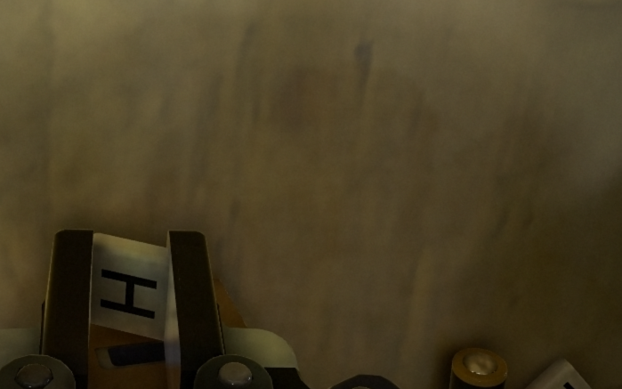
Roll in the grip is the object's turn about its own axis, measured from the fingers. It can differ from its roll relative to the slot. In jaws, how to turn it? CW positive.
-21°
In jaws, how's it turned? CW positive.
+21°
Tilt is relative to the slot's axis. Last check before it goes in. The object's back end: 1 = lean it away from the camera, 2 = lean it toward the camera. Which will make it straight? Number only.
1
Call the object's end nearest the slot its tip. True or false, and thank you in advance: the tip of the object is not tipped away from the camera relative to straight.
False
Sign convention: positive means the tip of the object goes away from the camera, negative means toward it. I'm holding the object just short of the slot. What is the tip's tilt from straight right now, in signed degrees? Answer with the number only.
4
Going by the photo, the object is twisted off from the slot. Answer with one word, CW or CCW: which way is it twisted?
CW
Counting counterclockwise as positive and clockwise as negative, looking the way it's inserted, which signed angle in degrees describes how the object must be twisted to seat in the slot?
32°
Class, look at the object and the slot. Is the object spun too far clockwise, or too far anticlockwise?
clockwise
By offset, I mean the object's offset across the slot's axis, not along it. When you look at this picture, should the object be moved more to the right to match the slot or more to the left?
right
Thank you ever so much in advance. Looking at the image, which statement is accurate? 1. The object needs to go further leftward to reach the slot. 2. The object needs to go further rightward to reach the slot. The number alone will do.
2
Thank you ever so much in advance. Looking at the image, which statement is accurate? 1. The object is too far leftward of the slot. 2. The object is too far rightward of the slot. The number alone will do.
1
